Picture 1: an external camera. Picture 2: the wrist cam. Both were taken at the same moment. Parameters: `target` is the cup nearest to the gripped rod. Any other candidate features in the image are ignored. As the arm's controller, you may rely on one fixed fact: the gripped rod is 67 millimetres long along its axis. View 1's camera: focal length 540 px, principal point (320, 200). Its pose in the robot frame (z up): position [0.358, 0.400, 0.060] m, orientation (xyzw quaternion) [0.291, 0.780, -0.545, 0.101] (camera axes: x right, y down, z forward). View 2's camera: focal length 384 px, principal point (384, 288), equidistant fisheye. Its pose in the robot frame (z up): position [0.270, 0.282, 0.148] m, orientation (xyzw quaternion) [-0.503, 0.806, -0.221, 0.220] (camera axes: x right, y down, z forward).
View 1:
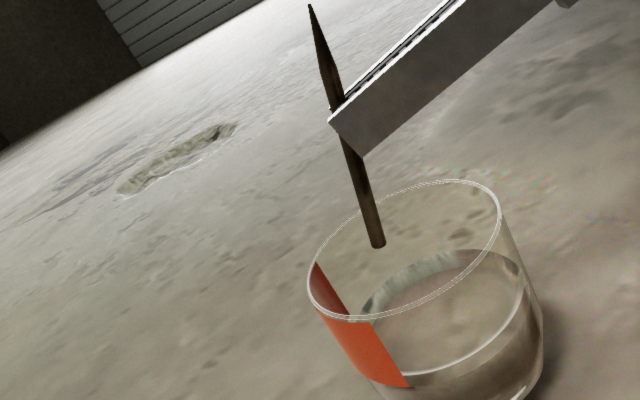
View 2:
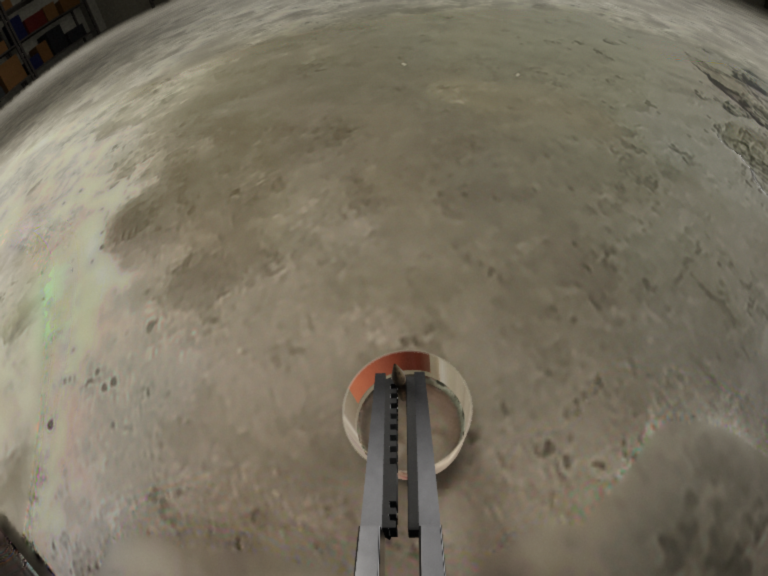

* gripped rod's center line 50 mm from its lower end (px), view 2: (398, 376)
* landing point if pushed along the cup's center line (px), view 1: (381, 248)

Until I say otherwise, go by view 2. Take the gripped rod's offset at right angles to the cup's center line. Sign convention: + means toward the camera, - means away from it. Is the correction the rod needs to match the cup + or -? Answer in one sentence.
The correction is +.

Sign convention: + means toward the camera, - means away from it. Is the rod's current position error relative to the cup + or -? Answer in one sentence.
The error is -.
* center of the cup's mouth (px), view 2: (406, 407)
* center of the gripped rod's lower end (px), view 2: (404, 396)
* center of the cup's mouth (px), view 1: (397, 240)
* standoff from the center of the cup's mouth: 1.4 mm
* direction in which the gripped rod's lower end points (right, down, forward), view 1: [0.29, 0.88, 0.39]

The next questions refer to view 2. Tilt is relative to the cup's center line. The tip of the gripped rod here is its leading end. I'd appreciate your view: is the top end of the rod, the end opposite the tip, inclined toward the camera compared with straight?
Yes

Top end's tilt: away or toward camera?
toward
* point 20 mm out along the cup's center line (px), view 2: (402, 393)
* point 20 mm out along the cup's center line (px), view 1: (365, 183)
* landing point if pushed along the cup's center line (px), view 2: (404, 397)
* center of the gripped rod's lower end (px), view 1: (379, 245)
